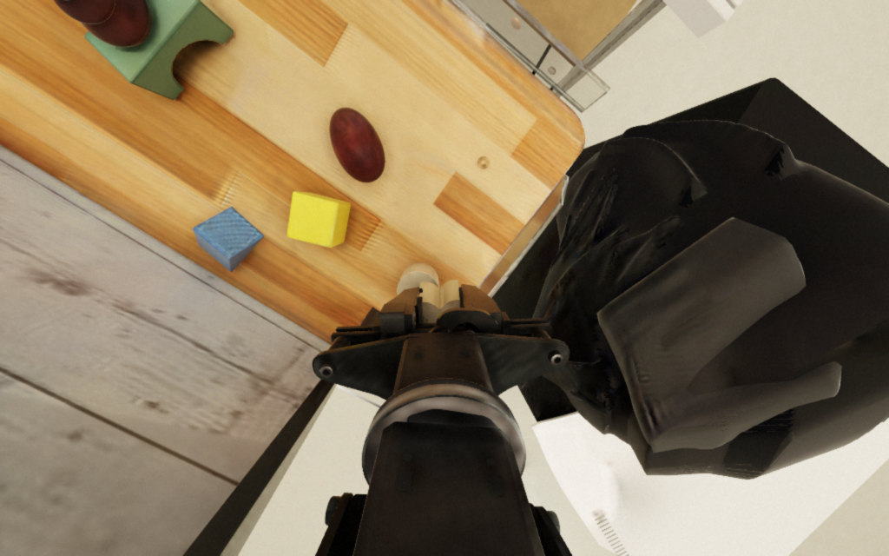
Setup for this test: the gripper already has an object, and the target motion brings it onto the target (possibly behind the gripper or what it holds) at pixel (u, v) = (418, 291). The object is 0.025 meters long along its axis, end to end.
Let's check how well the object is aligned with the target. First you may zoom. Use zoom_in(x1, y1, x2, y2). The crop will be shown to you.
zoom_in(360, 230, 530, 400)
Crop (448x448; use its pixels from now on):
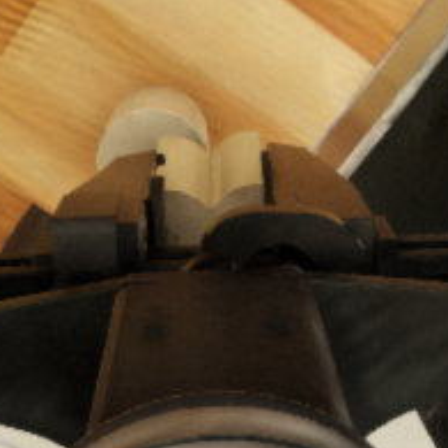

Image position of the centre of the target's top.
(152, 162)

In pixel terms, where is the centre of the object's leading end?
(211, 178)

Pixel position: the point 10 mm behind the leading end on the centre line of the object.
(212, 200)

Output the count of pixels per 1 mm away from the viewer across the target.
3.7

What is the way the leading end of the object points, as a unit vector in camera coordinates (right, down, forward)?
[-0.03, -0.42, 0.91]

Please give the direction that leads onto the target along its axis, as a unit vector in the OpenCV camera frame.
[-0.03, -0.24, 0.97]

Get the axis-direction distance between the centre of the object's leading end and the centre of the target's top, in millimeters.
13.7 mm

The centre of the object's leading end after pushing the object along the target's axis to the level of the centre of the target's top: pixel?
(210, 162)

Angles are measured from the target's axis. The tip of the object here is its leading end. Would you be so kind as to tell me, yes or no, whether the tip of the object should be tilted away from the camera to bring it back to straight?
Yes

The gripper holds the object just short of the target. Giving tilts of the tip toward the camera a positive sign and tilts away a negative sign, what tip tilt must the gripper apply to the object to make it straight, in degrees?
-11°

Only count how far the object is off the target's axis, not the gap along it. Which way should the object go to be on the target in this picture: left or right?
left
